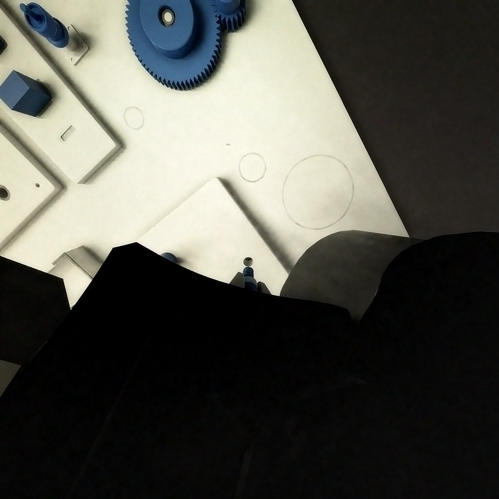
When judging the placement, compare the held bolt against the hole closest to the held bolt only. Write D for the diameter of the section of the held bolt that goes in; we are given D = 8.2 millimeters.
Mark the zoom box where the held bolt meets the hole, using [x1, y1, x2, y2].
[200, 210, 300, 310]
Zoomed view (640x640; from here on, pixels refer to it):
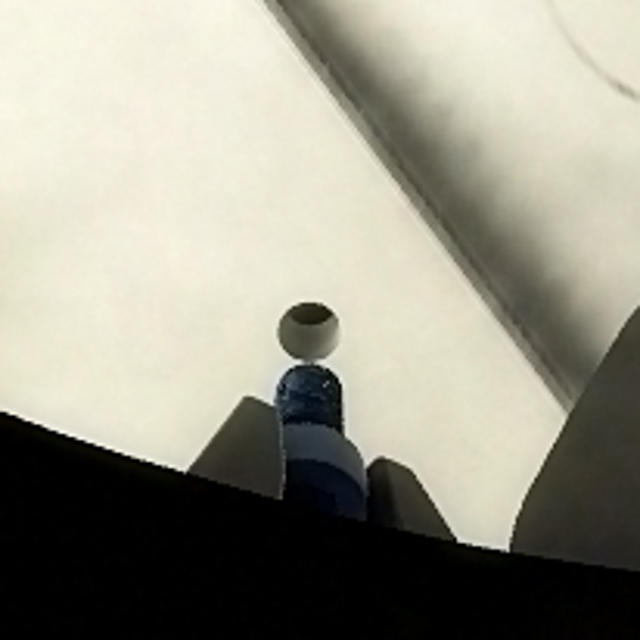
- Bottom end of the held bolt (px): [309, 391]
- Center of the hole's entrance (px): [309, 332]
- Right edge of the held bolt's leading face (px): [343, 391]
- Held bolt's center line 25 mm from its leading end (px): [306, 497]
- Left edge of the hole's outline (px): [278, 332]
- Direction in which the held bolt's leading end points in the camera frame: [0.01, -0.34, 0.94]
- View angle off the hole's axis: 22 degrees
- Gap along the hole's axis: 27.3 mm
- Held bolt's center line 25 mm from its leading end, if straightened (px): [308, 493]
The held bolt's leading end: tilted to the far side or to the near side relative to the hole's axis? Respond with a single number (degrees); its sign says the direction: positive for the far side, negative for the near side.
-1
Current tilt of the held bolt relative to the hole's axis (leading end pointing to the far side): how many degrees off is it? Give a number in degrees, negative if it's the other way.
-1
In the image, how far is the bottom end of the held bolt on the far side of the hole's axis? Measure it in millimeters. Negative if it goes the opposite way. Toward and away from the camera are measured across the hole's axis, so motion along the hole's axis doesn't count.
-3.4
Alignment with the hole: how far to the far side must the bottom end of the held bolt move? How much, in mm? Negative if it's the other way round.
3.4
